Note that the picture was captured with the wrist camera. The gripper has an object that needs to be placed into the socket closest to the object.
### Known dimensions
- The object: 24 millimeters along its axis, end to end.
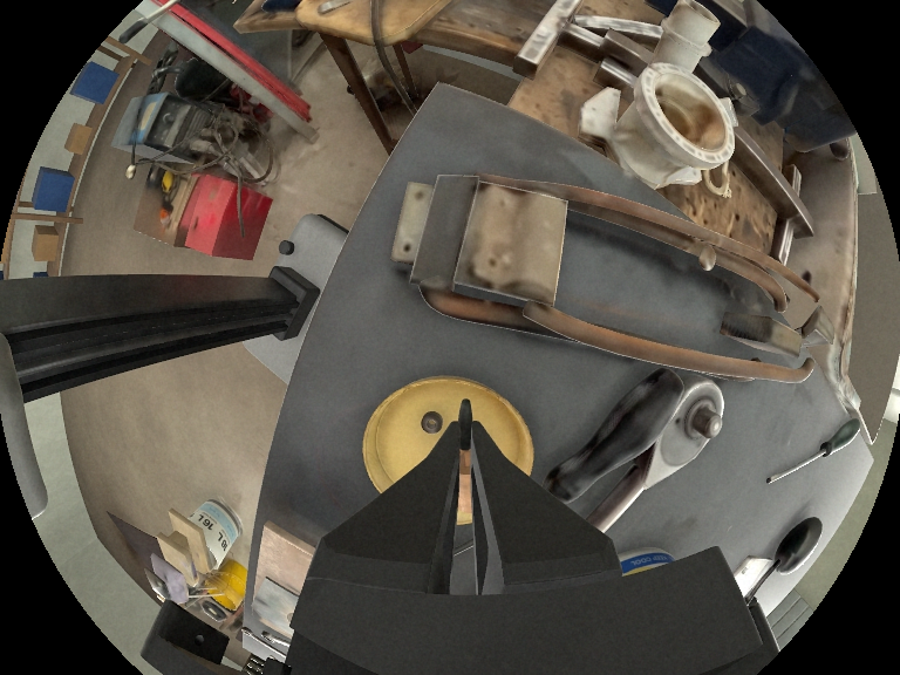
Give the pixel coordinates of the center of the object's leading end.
[465, 446]

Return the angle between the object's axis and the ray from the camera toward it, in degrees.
40°

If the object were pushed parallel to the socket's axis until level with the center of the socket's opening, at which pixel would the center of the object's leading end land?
[467, 464]

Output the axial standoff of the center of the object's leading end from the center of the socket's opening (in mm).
9.9 mm

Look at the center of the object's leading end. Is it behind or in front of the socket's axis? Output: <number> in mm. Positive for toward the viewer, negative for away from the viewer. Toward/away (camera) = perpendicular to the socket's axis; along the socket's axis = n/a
3.1

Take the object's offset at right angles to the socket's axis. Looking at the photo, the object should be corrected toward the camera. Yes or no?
No

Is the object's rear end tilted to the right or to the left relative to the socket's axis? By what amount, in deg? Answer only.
Right, 5°

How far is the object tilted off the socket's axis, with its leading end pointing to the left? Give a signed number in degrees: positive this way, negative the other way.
5

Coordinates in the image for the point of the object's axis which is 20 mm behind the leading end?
[465, 409]

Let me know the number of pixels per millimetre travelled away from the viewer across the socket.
1.6

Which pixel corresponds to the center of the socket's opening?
[468, 459]

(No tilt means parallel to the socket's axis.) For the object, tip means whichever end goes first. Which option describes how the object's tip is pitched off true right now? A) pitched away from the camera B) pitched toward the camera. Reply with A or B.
A

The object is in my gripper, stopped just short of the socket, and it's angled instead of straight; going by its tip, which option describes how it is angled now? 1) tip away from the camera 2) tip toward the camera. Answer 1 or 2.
1

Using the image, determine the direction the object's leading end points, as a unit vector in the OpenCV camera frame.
[0.03, 0.87, 0.50]

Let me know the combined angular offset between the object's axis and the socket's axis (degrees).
10°

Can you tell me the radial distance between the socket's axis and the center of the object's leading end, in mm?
3.2 mm
